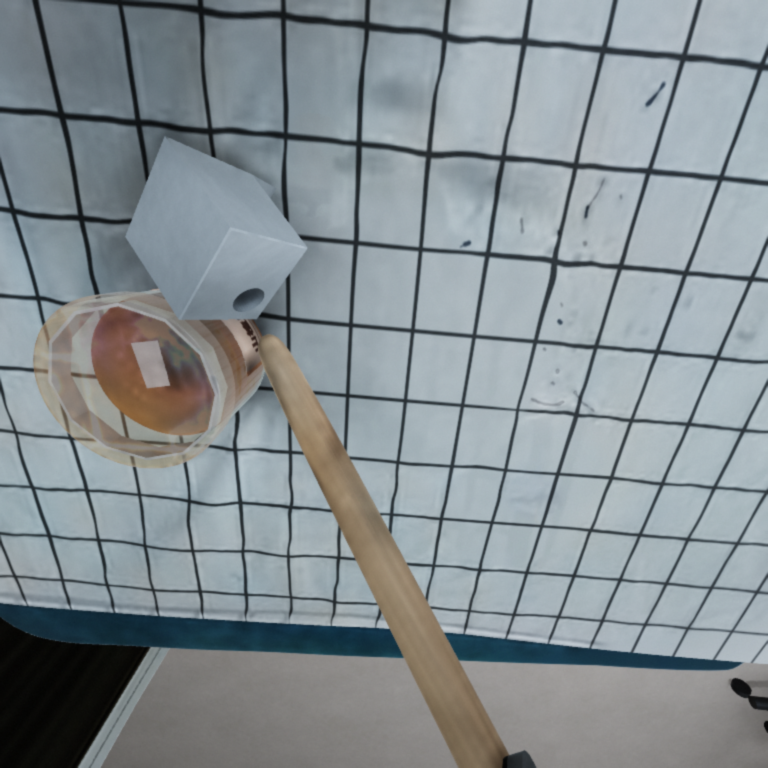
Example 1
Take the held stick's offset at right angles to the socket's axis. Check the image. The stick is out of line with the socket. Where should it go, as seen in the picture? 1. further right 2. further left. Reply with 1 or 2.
1
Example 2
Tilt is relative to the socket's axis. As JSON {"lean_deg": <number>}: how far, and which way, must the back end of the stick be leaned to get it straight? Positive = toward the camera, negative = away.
{"lean_deg": -4}
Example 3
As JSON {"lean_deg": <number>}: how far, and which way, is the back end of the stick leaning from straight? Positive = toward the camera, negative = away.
{"lean_deg": 4}
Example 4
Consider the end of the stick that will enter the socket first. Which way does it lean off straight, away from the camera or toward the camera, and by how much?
Away from the camera, 4°
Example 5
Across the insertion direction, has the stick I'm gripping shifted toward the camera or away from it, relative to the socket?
It has shifted away from the camera.
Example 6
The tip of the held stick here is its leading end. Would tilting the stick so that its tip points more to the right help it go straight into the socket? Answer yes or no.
no
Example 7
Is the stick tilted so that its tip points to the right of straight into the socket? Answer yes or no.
yes
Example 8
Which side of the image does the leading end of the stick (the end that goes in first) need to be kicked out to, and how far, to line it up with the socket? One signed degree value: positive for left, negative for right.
6°
